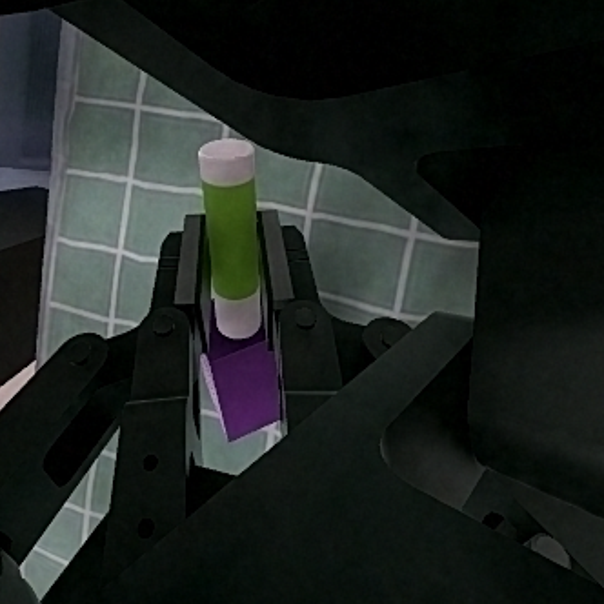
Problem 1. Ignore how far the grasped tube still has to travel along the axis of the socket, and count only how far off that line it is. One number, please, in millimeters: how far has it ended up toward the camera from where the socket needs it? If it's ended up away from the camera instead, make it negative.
+6.3 mm
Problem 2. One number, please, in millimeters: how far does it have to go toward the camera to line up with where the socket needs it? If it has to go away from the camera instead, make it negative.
-6.3 mm
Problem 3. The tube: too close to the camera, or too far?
Too close
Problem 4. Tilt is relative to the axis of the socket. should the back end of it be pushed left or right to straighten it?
left
